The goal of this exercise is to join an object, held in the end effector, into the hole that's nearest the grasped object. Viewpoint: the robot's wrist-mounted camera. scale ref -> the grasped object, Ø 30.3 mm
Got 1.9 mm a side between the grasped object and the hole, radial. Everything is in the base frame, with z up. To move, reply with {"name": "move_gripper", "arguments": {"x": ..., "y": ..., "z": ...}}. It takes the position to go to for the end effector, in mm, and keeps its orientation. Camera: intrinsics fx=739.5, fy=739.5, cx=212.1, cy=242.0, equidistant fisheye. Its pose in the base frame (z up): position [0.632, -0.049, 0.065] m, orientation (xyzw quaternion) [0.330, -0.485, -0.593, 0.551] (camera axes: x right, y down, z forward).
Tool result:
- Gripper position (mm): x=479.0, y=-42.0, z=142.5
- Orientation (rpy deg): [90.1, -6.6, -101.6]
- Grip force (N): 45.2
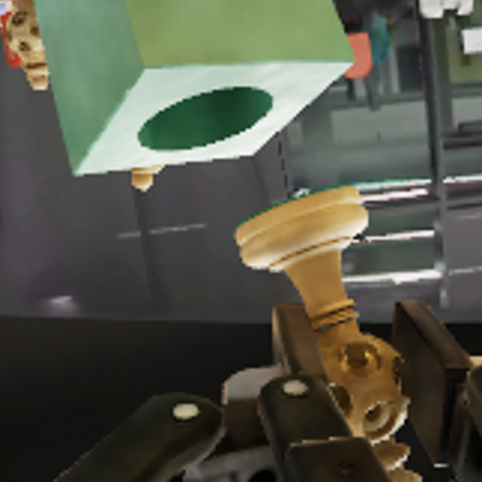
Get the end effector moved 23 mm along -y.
{"name": "move_gripper", "arguments": {"x": 479.0, "y": -65.0, "z": 142.5}}
